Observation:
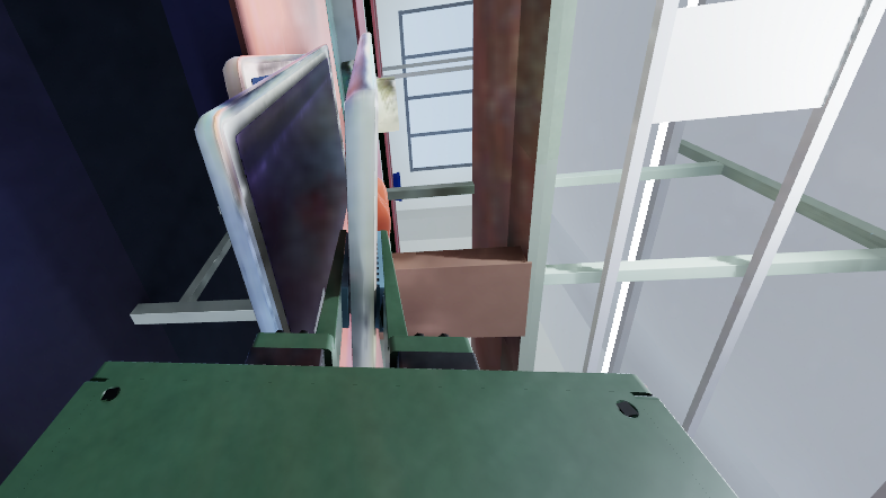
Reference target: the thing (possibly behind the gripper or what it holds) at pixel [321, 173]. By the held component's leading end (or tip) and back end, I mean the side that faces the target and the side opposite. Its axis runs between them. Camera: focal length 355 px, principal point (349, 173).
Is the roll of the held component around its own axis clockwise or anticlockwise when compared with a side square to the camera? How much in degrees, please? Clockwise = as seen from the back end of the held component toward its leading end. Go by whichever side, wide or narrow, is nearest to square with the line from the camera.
anticlockwise, 24°
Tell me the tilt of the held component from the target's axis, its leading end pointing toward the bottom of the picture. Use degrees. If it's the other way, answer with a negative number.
-5
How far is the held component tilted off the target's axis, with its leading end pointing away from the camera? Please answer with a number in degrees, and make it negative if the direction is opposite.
-5
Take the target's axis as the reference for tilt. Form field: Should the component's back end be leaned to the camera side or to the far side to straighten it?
The back end should be leaned 5° to the camera side.
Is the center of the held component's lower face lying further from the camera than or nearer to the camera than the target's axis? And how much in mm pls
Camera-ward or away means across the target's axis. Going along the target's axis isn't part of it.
Unclear from this view: probably between 22.0 mm nearer and 4.0 mm nearer. A closer look or another angle would help.
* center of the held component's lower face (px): (358, 167)
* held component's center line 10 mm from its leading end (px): (370, 167)
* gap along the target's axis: 33.1 mm
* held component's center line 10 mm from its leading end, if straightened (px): (370, 166)
